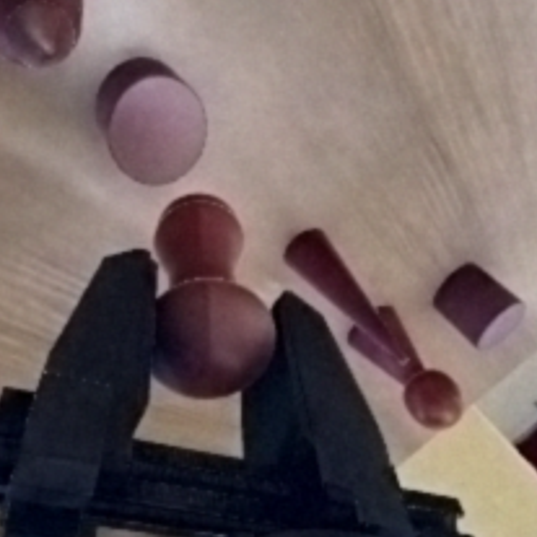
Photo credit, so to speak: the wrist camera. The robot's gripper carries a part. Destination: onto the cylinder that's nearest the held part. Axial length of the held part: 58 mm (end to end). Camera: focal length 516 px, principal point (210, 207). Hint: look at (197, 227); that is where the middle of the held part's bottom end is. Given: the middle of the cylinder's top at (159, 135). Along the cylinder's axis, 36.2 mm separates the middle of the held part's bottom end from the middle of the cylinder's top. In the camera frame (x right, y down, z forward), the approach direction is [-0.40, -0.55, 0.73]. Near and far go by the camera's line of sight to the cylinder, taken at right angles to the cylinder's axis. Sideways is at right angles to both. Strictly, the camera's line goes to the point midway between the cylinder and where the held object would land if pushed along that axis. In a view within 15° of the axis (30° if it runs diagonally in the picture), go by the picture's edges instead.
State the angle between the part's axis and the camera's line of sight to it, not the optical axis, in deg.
31.0
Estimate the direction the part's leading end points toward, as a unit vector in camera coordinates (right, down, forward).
[-0.07, -0.48, 0.88]
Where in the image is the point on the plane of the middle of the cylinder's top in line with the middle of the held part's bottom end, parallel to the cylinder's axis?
(156, 166)
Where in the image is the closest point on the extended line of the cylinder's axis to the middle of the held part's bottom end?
(202, 193)
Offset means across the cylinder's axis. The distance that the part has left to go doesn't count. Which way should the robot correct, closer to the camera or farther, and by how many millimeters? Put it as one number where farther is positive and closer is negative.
-10 mm
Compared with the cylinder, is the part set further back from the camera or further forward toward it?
Further back
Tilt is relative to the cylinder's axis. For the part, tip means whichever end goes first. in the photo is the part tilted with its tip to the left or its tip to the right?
right
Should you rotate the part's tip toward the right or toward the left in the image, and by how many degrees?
Toward the left, 13.6°
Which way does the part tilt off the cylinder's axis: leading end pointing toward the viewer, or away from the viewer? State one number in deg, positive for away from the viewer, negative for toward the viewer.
16.5
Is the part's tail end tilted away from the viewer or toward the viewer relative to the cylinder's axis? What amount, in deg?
16.5° toward
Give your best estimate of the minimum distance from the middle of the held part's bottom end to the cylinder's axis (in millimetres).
12
